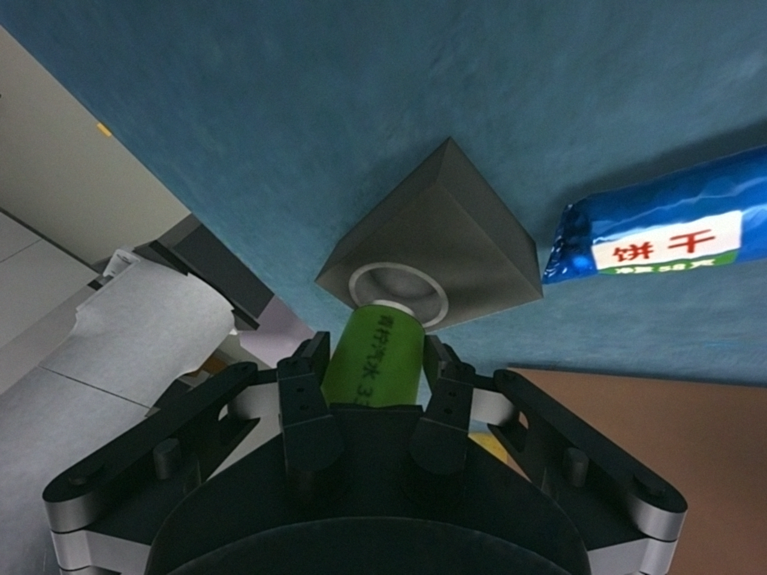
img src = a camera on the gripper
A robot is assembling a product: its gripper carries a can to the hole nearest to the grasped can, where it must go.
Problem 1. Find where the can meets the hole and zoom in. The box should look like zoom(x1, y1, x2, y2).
zoom(240, 220, 490, 470)
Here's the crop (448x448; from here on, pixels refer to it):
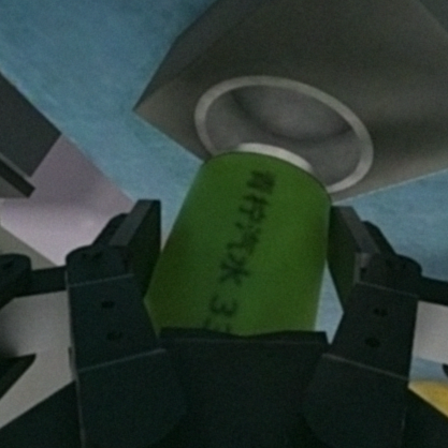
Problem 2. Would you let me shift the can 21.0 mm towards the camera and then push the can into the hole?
No. Tilt the can's tail end 5 degrees away from the camera, pivoting on its leading end. Then make that move, and push it straight in.
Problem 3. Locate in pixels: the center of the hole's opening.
(280, 142)
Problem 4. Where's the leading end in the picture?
(266, 184)
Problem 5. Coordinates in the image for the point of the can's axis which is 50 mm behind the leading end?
(230, 307)
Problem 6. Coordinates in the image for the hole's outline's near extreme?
(296, 90)
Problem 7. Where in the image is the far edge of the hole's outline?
(267, 182)
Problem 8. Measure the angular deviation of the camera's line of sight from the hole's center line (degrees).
54 degrees
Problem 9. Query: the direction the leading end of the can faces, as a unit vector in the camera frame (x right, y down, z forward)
[0.24, -0.69, 0.68]
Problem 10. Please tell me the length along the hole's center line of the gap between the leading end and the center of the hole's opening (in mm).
6.5 mm
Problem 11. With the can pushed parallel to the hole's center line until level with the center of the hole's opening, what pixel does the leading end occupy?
(270, 171)
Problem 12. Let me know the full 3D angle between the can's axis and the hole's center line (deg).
5 degrees
